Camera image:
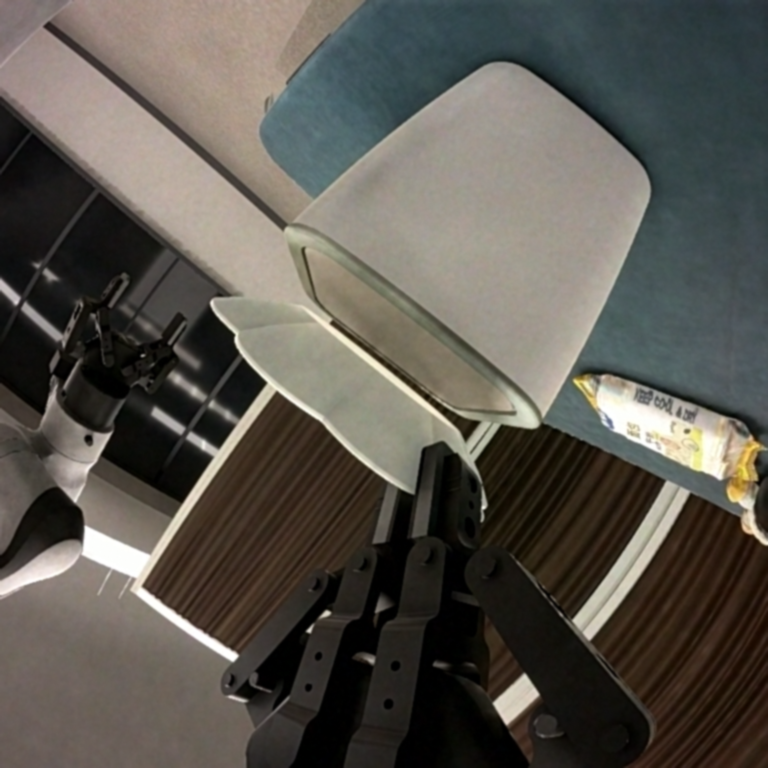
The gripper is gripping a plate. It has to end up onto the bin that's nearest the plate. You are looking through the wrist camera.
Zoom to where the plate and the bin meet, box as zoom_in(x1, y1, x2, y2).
zoom_in(90, 90, 560, 560)
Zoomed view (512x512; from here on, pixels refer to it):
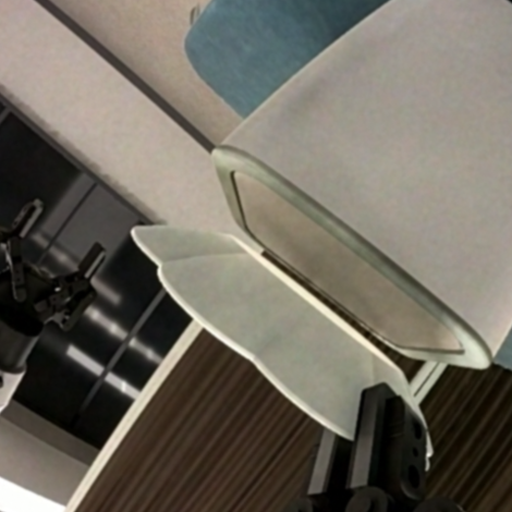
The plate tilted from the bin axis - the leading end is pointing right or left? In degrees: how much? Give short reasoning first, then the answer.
Leading end at (316, 302)
20 mm back along its center line: (289, 336)
If it were straight, that would be at (290, 337)
The difference has a component of 0.8 px left
At about 2.18 px/mm, that's 0.8 / 2.18 = 0.4 mm
Its rear end leans asin(0.4 / 20) = 1° that way, so its leading end points right
Answer: right, 1 degree
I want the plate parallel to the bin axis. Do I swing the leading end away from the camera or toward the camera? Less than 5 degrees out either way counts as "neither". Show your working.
If it were straight, the plate would be seen about 83° from end-on
It's seen about 92° from end-on
Its rear end leans 92 - 83 = 9° away from the camera, so its leading end points toward the camera
Answer: away
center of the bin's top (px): (333, 278)
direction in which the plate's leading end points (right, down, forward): [0.63, -0.78, -0.06]
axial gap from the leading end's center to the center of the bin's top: 15.0 mm
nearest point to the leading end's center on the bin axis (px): (314, 302)
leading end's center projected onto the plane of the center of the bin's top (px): (336, 277)
